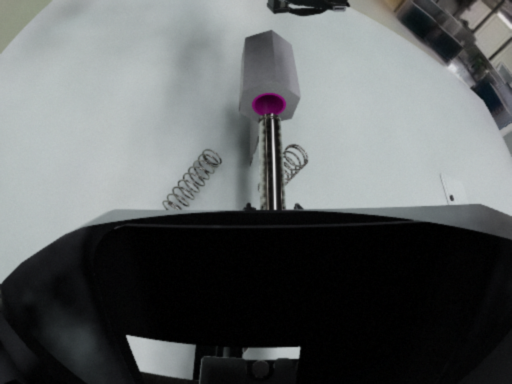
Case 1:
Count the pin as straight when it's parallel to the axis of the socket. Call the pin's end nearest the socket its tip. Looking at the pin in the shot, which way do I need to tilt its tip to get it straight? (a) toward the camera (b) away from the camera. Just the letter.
b
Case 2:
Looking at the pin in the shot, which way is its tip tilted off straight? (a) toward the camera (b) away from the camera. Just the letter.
a
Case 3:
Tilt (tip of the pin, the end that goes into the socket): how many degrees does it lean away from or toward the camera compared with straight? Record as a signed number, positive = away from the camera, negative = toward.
-4°
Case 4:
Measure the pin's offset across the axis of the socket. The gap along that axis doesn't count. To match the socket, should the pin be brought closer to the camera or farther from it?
Closer
